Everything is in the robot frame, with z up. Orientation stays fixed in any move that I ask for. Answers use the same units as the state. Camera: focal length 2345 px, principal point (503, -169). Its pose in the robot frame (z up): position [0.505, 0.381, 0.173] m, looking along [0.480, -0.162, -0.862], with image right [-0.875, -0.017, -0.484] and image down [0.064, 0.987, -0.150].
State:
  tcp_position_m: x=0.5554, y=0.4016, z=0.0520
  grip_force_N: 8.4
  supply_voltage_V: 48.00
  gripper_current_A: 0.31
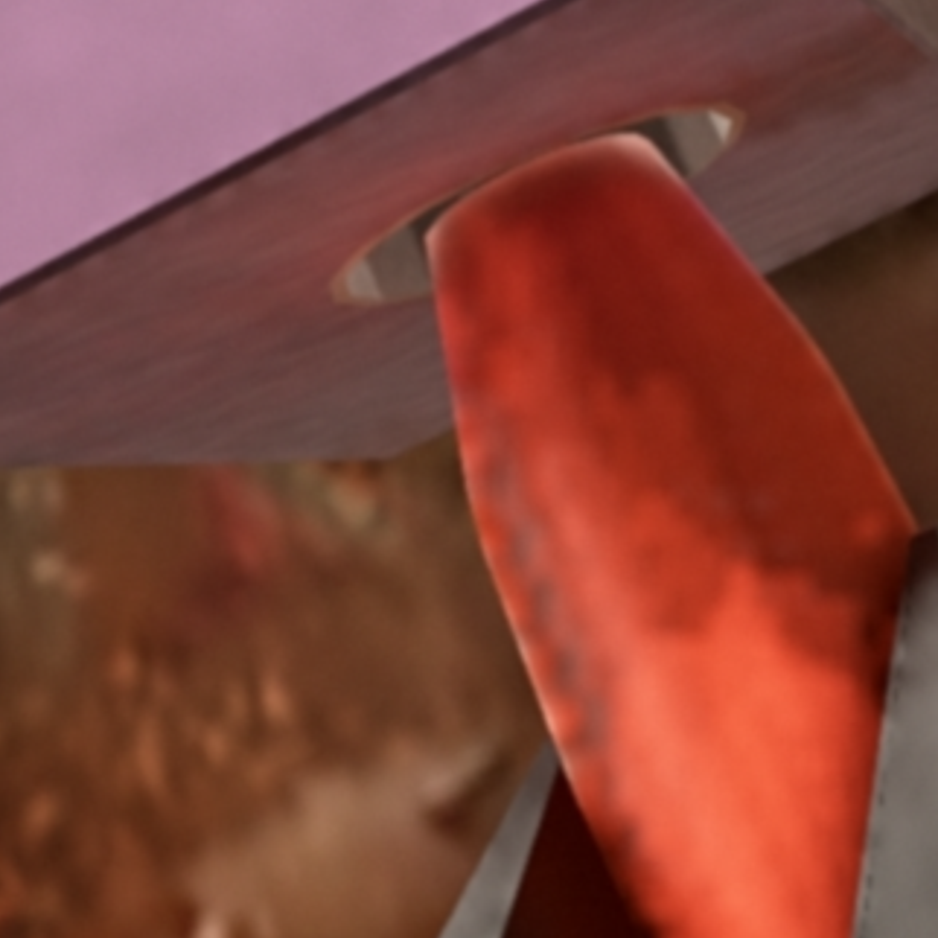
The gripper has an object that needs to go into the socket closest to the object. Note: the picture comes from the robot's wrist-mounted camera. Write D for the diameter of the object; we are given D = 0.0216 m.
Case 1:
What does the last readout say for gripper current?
0.31 A
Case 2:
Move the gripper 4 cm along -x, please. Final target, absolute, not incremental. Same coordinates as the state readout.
x=0.5154, y=0.4016, z=0.0520
